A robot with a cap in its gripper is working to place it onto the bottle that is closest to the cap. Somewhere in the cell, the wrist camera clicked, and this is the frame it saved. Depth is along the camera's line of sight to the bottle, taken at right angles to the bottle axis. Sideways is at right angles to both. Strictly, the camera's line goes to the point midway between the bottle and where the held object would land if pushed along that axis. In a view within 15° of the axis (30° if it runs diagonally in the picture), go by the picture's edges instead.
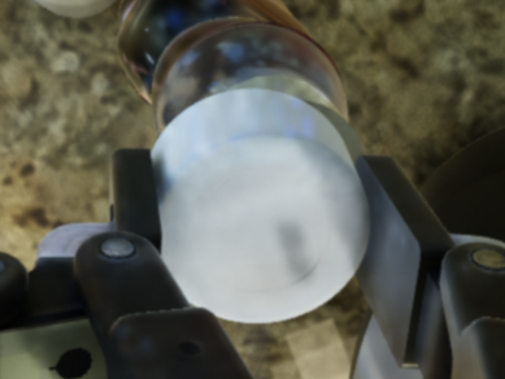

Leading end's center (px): (247, 184)
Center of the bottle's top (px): (284, 175)
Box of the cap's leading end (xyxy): [144, 87, 351, 274]
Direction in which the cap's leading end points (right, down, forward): [0.03, -0.31, 0.95]
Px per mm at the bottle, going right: 4.6
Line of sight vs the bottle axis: 28 degrees
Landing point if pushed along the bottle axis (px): (232, 152)
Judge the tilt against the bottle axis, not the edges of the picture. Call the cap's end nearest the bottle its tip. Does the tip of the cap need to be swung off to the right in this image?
No.
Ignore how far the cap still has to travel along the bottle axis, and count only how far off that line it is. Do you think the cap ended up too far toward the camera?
Yes
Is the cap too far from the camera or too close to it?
Too close to the camera, by 10.4 mm.
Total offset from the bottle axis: 13.0 mm
